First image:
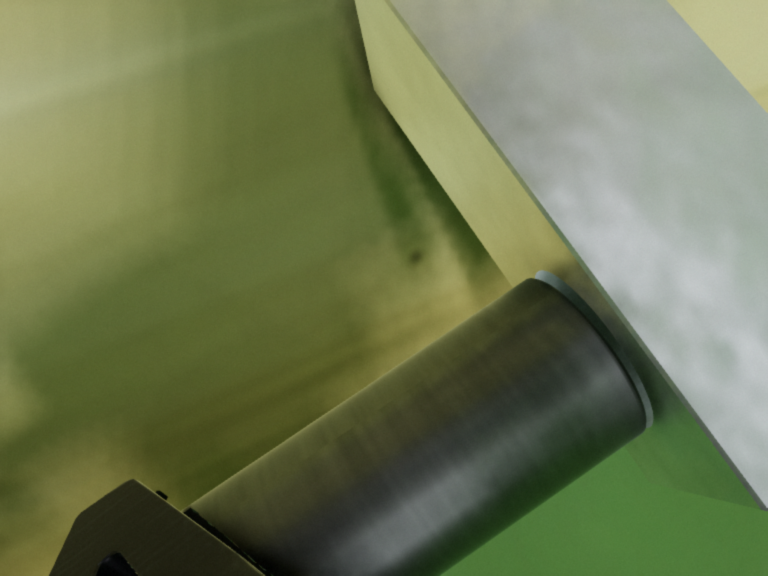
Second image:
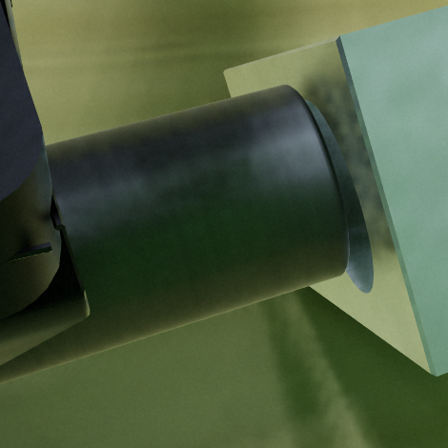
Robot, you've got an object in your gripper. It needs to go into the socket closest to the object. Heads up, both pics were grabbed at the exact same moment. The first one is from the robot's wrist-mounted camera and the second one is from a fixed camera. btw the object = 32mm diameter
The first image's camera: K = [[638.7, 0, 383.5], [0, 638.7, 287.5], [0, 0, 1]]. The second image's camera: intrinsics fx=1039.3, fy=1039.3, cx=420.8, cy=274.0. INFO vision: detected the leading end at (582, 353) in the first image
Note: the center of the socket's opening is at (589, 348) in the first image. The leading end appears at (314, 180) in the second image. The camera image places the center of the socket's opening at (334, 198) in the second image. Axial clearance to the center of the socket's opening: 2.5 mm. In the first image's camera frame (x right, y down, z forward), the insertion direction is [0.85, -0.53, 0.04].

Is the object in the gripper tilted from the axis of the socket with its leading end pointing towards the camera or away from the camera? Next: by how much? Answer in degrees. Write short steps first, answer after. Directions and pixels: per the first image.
If it were straight, the object would be seen about 77° from end-on
It's seen about 75° from end-on
Its tail end leans 77 - 75 = 2° towards the camera, so its leading end points away from the camera
Answer: Away, 2 degrees

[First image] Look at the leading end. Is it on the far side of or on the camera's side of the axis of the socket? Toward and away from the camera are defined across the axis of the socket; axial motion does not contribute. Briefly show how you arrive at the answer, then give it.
The first image: leading end at (582, 353), socket at (589, 348)
The second image: leading end at (314, 180), socket at (334, 198)
Let g be the gap along the axis, d the offset away from the first image's camera, and s the offset downward in the first image
s ≈ 0.1 mm
In the first image it looks 1.5 mm out along the axis: 0.97 g + 0.24 d = 1.5
In the second image it looks -3.7 mm across the axis (down is positive): 0.99 d + 0.14 s = -3.7
Solving: g = 2.5 mm, d = -3.8 mm
Answer: Camera's side

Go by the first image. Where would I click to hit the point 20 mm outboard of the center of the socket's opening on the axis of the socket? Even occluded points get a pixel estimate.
(495, 408)

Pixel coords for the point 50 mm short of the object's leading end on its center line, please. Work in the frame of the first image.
(340, 519)

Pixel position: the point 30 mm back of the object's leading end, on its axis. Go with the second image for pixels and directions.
(130, 233)

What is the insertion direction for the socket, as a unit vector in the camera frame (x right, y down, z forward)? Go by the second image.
[0.91, -0.32, 0.26]

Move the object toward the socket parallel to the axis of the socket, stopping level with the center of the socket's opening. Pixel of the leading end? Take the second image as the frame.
(328, 176)

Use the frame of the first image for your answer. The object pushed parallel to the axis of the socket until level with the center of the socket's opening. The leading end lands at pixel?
(594, 345)
